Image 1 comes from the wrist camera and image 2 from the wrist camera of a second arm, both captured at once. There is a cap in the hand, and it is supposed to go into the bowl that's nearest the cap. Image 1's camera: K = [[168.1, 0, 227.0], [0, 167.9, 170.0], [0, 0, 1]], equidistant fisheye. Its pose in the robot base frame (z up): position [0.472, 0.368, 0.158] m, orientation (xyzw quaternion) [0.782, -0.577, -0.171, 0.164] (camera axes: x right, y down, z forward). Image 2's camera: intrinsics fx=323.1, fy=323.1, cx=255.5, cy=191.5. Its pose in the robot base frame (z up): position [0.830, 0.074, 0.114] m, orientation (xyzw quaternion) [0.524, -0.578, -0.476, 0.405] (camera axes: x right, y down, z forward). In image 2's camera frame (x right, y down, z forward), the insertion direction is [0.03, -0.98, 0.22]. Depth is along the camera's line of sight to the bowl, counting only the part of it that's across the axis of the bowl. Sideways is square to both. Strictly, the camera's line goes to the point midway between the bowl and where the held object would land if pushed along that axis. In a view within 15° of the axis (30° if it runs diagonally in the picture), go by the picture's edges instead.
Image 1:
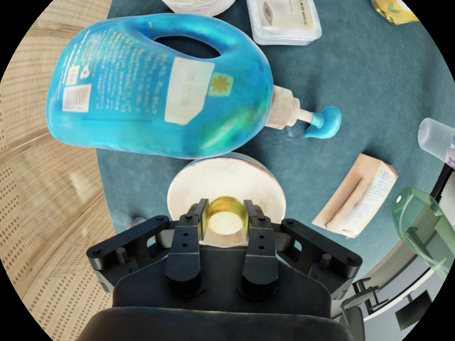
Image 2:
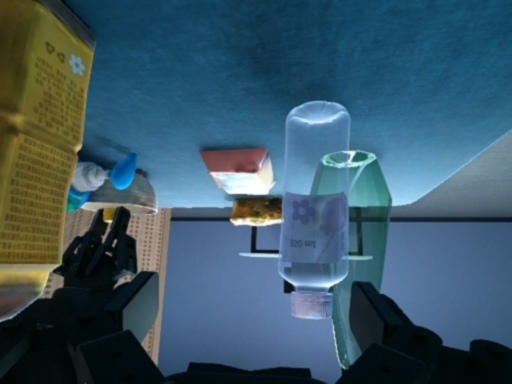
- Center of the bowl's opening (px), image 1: (224, 214)
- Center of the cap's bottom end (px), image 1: (225, 209)
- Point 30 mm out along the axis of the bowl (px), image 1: (221, 238)
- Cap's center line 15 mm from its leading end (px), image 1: (225, 220)
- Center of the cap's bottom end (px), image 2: (115, 209)
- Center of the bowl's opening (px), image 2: (118, 209)
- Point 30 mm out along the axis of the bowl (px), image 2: (116, 228)
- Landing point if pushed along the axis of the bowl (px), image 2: (115, 208)
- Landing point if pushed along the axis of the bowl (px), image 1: (226, 208)
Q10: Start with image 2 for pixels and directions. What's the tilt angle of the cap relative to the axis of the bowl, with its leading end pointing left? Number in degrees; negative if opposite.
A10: 3.0
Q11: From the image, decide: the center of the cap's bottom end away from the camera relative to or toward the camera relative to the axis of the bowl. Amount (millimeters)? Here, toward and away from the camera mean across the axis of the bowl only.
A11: Toward, 5.9 mm
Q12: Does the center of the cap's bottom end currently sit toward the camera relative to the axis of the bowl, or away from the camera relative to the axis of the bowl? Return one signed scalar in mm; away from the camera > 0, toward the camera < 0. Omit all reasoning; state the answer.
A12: -5.9
